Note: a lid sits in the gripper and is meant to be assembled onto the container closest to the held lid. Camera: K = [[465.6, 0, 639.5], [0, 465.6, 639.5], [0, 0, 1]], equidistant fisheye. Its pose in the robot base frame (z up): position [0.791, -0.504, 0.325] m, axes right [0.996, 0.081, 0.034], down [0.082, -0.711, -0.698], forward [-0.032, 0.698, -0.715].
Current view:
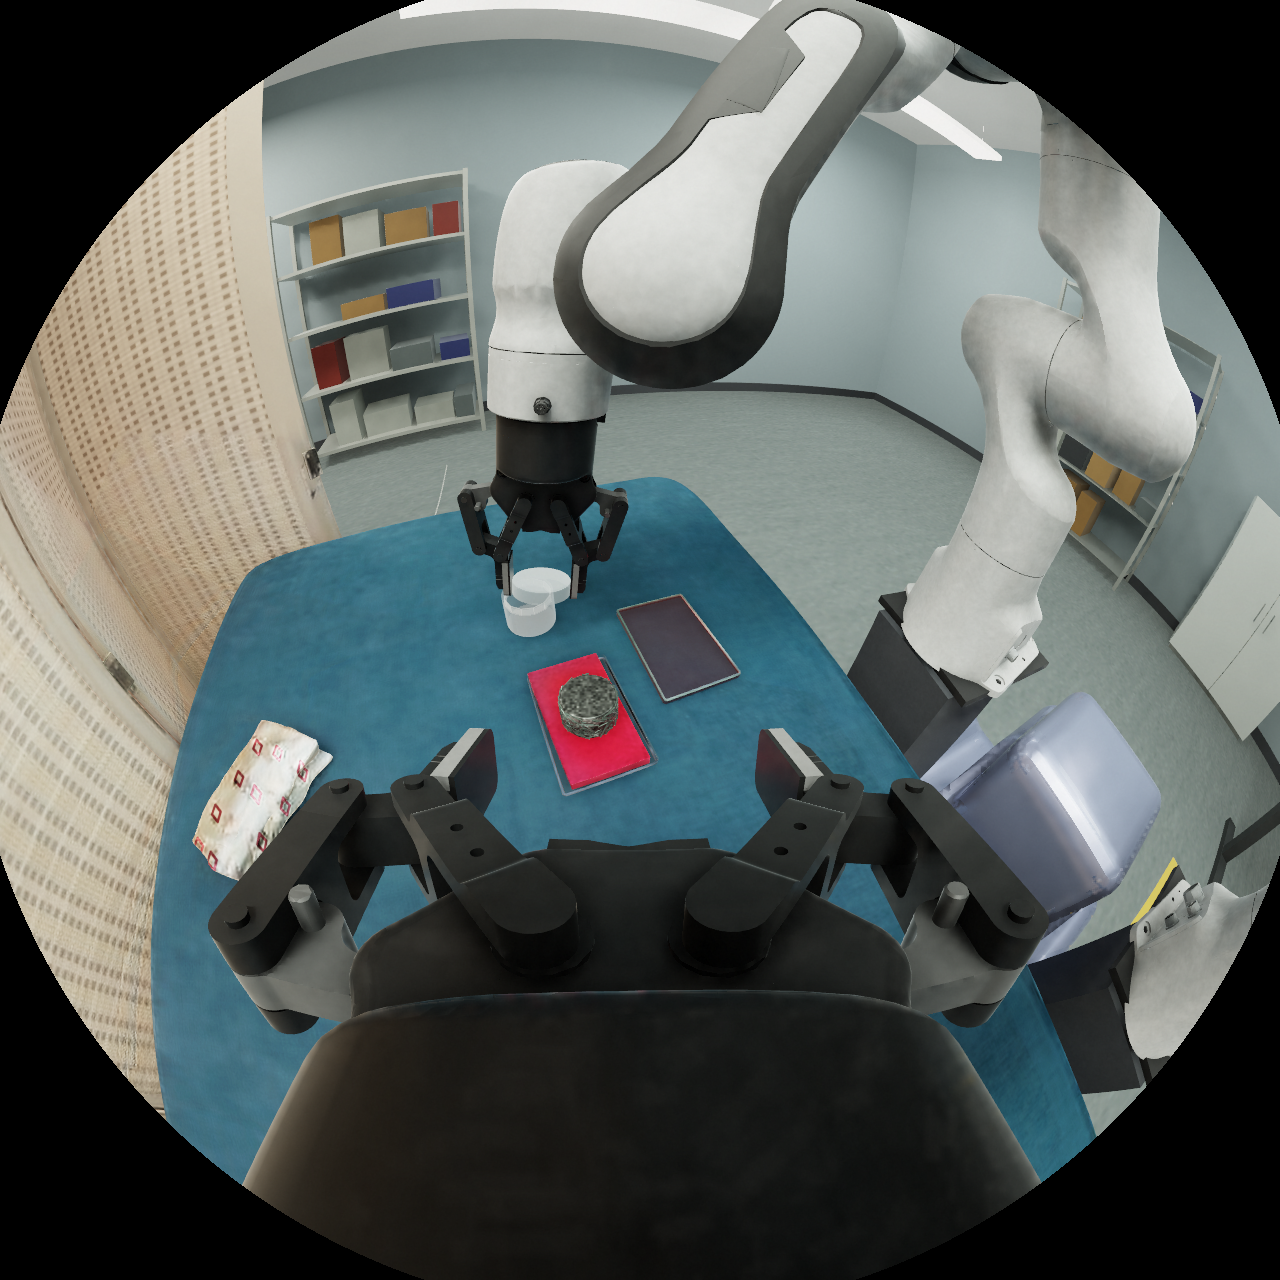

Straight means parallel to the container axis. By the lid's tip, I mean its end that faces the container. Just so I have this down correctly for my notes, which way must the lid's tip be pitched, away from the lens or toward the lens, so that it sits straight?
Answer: Away
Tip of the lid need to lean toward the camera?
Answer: No
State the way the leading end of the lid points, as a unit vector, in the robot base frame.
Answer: [-0.07, -0.24, -0.97]
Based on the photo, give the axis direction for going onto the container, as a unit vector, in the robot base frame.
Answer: [0.00, 0.00, -1.00]
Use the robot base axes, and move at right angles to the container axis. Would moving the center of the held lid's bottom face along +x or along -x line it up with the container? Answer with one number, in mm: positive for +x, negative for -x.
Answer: -19.8
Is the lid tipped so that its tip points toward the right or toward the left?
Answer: Its tip points toward the left.
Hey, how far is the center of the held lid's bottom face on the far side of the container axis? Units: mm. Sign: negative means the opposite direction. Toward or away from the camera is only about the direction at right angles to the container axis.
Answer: -21.1
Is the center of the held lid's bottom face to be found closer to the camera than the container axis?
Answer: yes
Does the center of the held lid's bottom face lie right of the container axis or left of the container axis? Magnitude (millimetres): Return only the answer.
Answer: right, 13.5 mm
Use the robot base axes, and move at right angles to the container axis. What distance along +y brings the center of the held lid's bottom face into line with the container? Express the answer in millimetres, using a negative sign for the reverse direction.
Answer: 15.3
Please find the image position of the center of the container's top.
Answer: [527, 593]
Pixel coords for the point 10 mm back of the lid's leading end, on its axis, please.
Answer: [541, 581]
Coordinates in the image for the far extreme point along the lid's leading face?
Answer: [538, 578]
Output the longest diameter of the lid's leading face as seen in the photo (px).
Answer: 58 px
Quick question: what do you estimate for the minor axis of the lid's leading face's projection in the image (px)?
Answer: 27 px
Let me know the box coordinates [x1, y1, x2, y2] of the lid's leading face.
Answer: [512, 578, 570, 605]
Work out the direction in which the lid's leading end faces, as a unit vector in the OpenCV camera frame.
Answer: [-0.12, 0.84, 0.53]
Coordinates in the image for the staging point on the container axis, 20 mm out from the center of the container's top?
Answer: [524, 577]
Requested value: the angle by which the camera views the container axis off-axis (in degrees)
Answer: 51.0°
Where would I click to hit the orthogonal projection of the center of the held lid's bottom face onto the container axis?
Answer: [525, 579]
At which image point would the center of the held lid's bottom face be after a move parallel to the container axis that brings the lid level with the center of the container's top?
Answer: [543, 605]
